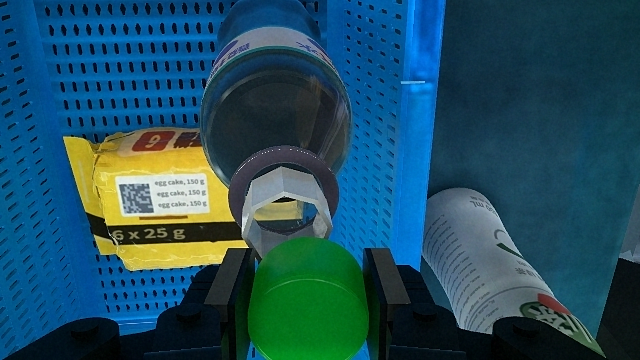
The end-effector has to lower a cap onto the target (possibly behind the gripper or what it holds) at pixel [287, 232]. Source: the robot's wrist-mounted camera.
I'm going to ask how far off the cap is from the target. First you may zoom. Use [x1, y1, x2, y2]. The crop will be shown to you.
[160, 110, 410, 360]
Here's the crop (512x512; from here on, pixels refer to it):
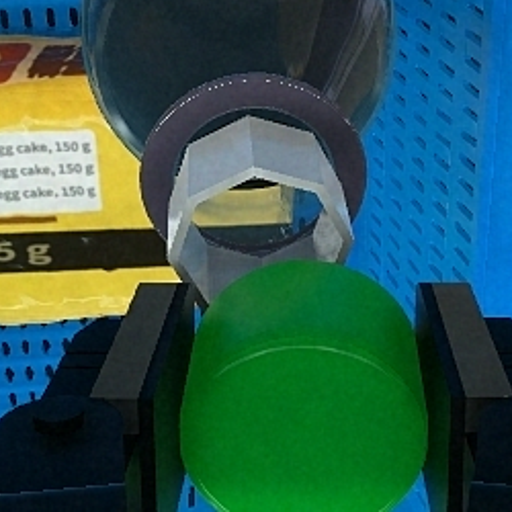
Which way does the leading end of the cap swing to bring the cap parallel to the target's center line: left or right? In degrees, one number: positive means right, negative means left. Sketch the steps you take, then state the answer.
Leading end at (305, 360)
10 mm back along its center line: (304, 402)
If it were straight, that would be at (311, 408)
The difference has a component of 6.7 px left
At about 7.83 px/mm, that's 6.7 / 7.83 = 0.9 mm
Its rear end leans asin(0.9 / 10) = 5° that way, so its leading end points right
Answer: -5
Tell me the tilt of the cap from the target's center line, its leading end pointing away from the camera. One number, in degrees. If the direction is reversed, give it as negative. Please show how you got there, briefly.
Leading end at (305, 360)
10 mm back along its center line: (304, 402)
If it were straight, that would be at (311, 408)
The difference has a component of 5.9 px towards the camera
At about 6.21 px/mm, that's 5.9 / 6.21 = 1.0 mm
Its rear end leans asin(1.0 / 10) = 6° that way, so its leading end points away from the camera
Answer: 6
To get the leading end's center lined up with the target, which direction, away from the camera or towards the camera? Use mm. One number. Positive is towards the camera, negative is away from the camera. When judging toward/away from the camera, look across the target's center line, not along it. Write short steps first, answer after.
Leading end at (305, 360), target at (261, 250)
Gap along the axis ≈ 6.8 mm
Pushed straight on, it lands at (301, 331)
Its miss has a component of 85.6 px away from the camera
Scale that way ≈ 6.08 px/mm
Offset = 85.6 / 6.08 = 14.1 mm
Answer: 14.1
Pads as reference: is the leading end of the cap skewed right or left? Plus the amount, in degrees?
0 degrees
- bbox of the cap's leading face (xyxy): [192, 260, 417, 454]
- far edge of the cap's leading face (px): (314, 454)
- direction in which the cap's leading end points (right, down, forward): [-0.01, -0.36, 0.93]
